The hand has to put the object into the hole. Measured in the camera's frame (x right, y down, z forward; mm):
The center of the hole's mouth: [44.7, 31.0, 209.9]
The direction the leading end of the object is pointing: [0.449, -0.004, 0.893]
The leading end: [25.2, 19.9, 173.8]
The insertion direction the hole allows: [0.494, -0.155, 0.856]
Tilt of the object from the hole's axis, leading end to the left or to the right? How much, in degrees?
Left, 2 degrees

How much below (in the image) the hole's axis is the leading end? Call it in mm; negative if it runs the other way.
-17

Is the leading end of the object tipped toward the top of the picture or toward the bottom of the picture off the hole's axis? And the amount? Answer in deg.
Down, 9 degrees
